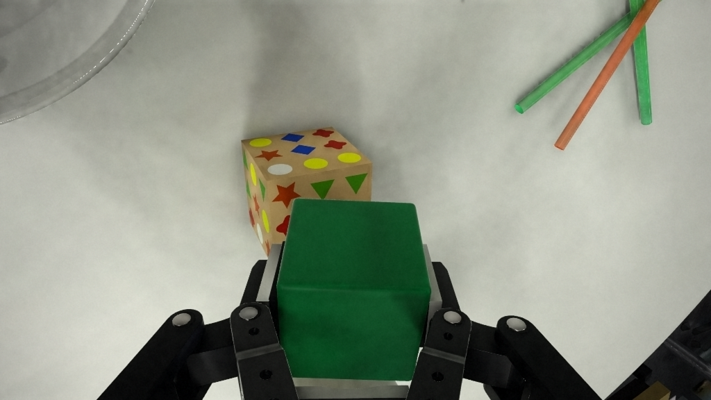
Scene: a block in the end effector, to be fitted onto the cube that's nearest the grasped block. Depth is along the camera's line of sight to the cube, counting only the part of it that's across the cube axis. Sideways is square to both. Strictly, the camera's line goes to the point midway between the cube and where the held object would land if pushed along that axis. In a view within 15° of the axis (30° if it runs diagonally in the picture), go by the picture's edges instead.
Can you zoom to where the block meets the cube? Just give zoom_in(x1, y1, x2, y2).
zoom_in(160, 50, 510, 400)
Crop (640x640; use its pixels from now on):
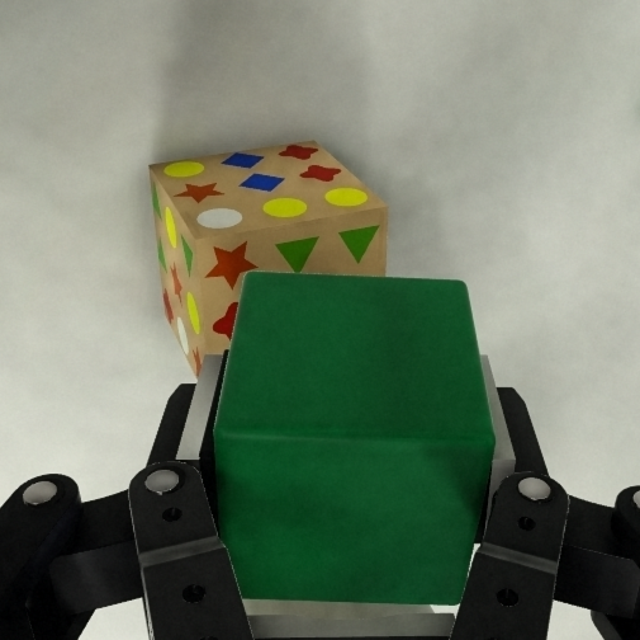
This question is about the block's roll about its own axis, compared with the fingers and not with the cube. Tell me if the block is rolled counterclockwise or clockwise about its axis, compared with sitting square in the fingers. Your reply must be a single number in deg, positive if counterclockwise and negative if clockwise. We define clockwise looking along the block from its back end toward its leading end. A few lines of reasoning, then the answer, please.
Across its leading end, its midline runs from (246,352) to (453,361)
Square in the fingers, that would run from (247,354) to (454,359)
So it's rolled about 1° clockwise
Answer: -1
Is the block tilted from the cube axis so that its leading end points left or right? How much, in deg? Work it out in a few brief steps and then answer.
Leading end at (350,357)
30 mm back along its center line: (349,450)
If it were straight, that would be at (409,433)
The difference has a component of 58.1 px left
At about 4.78 px/mm, that's 58.1 / 4.78 = 12.2 mm
Its back end leans asin(12.2 / 30) = 24° that way, so its leading end points right
Answer: Right, 24°
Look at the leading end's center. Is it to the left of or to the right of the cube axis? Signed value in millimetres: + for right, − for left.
3.2
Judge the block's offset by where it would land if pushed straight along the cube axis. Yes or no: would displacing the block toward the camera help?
No
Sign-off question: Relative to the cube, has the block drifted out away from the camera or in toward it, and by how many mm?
In toward the camera, 4.5 mm
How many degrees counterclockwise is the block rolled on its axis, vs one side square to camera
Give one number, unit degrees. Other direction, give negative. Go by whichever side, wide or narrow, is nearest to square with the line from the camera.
-2
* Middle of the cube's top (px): (299,309)
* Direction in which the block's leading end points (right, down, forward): [0.00, -0.57, 0.82]
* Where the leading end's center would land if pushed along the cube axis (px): (300,292)
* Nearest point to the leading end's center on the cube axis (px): (348,376)
